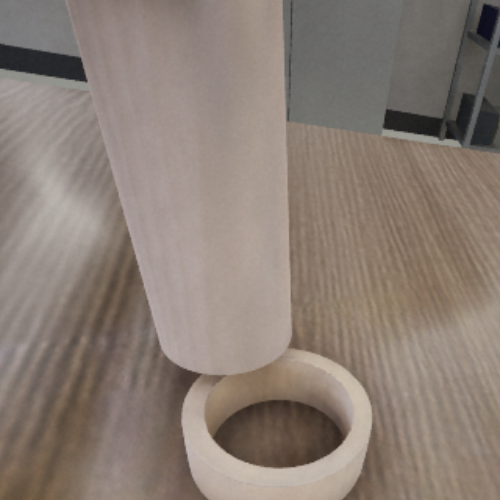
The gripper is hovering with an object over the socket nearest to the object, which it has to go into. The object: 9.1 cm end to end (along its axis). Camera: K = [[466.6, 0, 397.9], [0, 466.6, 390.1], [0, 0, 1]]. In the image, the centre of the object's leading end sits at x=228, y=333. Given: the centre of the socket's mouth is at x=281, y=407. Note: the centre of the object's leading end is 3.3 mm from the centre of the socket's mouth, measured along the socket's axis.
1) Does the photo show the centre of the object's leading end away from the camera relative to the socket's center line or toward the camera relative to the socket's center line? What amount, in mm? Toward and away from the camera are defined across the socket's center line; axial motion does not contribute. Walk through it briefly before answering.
Leading end at x=228, y=333, socket at x=281, y=407
Gap along the axis ≈ 3.3 mm
Pushed straight in, it lands at x=228, y=343
Its miss has a component of 64.5 px away from the camera
Scale that way ≈ 2.91 px/mm
Offset = 64.5 / 2.91 = 22.2 mm
Final answer: away, 22.2 mm

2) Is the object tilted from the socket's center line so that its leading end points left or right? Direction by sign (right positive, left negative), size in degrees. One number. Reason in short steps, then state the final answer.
Leading end at x=228, y=333
50 mm back along its center line: x=194, y=101
If it were straight, that would be at x=211, y=104
The difference has a component of 18.0 px left
At about 6.37 px/mm, that's 18.0 / 6.37 = 2.8 mm
Its top leans asin(2.8 / 50) = 3° that way, so its leading end points right
Final answer: +3

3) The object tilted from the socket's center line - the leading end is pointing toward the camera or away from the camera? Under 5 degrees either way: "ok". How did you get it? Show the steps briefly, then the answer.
If it were straight, the object would be seen about 51° from end-on
It's seen about 52° from end-on
Its top leans 52 - 51 = 1° away from the camera, so its leading end points toward the camera
Final answer: ok

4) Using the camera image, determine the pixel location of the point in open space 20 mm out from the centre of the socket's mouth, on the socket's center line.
x=284, y=338

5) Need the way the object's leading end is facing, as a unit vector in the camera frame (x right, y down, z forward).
[-0.14, 0.71, 0.69]

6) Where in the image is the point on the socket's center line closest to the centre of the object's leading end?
x=282, y=397

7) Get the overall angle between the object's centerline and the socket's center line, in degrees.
3 degrees
